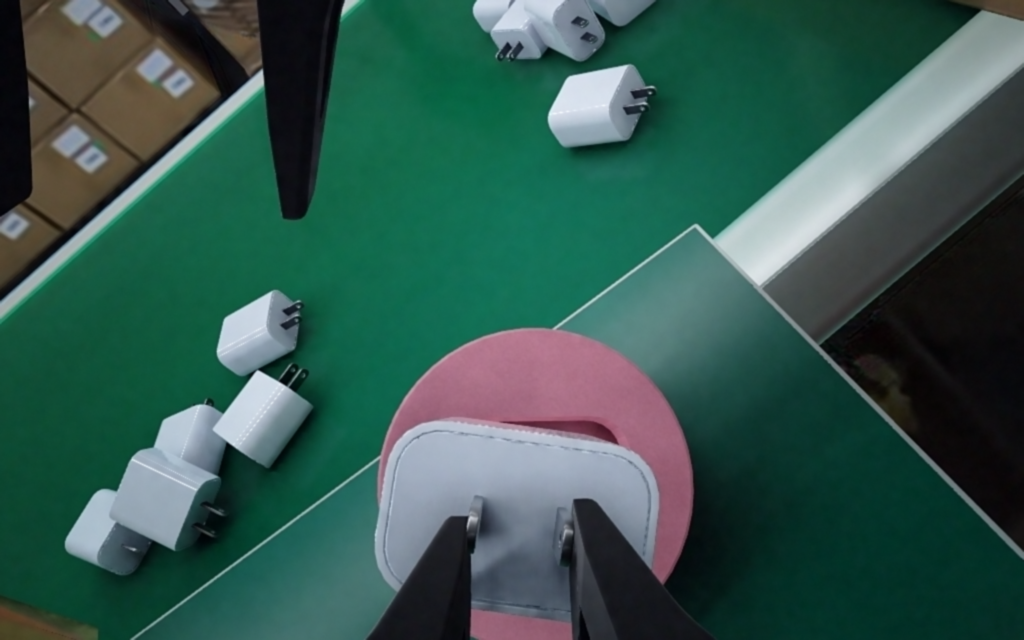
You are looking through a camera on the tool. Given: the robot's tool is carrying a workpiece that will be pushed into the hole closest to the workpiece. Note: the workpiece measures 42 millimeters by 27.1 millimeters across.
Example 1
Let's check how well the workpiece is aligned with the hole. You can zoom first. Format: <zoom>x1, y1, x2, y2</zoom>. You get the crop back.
<zoom>360, 250, 750, 640</zoom>
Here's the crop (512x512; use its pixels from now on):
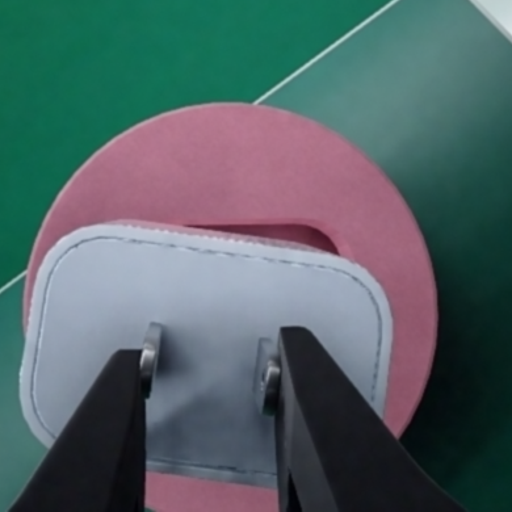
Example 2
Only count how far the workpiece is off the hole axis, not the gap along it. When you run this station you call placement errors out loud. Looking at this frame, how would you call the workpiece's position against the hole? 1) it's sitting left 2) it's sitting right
1
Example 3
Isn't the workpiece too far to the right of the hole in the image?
No
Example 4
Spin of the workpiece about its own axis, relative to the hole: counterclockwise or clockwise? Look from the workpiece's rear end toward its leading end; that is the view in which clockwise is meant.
clockwise
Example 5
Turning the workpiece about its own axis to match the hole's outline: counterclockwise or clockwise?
counterclockwise
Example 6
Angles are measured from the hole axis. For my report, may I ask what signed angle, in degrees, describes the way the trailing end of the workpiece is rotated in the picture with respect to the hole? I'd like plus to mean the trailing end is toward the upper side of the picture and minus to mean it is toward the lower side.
-5°
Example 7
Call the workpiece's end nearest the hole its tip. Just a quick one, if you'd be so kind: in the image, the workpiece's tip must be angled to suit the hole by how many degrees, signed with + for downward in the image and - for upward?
+5°
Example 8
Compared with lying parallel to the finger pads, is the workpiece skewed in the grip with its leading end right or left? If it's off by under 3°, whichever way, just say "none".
none
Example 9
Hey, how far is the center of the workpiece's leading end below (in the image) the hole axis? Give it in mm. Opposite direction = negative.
1.3
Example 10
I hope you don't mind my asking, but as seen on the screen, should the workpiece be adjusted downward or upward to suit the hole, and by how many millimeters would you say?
Upward, 1.3 mm
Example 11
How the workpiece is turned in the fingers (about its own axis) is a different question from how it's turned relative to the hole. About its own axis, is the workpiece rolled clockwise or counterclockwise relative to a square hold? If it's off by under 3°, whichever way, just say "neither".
clockwise
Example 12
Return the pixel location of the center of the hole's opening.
[230, 306]
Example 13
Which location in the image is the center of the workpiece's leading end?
[203, 318]
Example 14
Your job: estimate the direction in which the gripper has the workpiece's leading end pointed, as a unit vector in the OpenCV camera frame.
[-0.01, 0.11, 0.99]
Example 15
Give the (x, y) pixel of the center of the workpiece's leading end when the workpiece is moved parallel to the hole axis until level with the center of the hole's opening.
[201, 313]
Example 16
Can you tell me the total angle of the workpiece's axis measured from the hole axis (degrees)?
5°
